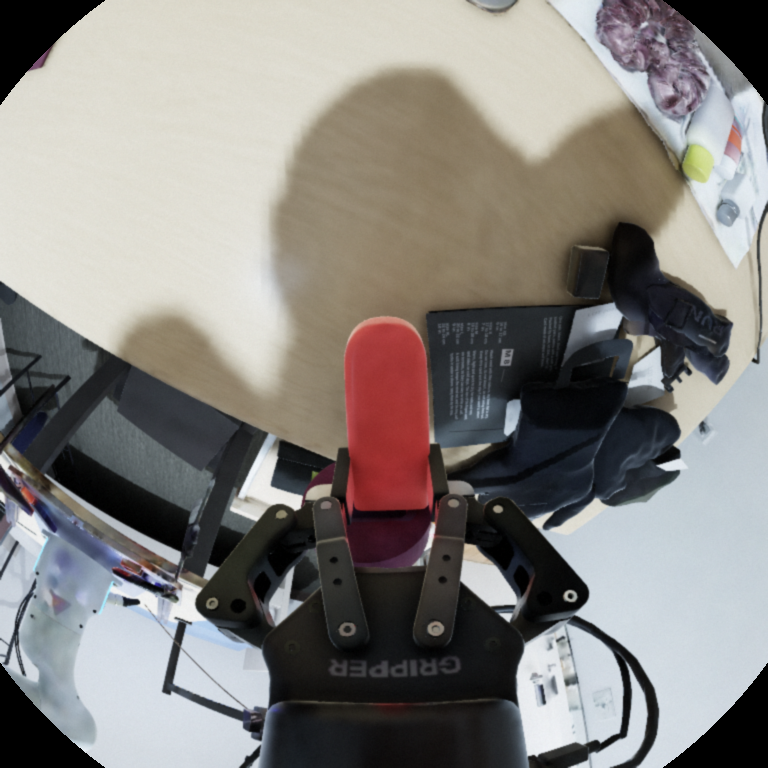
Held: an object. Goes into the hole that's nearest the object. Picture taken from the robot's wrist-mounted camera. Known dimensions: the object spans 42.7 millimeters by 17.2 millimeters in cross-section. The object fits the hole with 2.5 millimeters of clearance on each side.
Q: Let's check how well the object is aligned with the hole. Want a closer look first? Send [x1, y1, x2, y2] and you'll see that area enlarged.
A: [200, 250, 550, 600]
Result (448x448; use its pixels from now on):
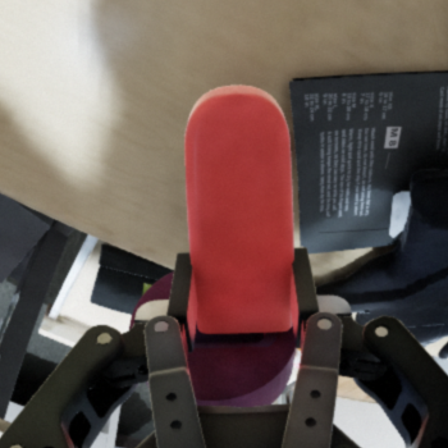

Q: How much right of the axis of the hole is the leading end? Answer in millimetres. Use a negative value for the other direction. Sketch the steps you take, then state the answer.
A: Leading end at (244, 319), hole at (213, 322)
Gap along the axis ≈ 1.7 mm
Pushed straight in, it lands at (244, 321)
Its miss has a component of 31.6 px right
Scale that way ≈ 2.18 px/mm
Offset = 31.6 / 2.18 = 14.5 mm
Answer: 14.5

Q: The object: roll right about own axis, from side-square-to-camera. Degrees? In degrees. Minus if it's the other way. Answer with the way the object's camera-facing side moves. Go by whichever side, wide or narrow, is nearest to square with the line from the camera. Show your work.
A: Across its leading end, its midline runs from (197, 320) to (291, 317)
Square to the camera, that would run from (197, 320) to (291, 317)
So it's rolled about 0°
Answer: 0

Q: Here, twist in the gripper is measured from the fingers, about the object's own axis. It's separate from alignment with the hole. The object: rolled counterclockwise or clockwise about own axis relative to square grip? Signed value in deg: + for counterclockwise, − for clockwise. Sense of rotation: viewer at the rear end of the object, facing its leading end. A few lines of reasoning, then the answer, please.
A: Across its leading end, its midline runs from (197, 320) to (291, 317)
Square in the fingers, that would run from (197, 320) to (291, 317)
So it's rolled about 0°
Answer: 0

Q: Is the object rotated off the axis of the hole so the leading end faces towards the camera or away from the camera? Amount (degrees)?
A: 7° towards

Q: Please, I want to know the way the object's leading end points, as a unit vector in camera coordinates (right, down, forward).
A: [0.03, 0.88, 0.47]

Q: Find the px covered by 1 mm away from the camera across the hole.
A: 1.8

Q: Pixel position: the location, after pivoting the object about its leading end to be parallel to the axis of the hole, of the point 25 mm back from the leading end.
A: (243, 285)
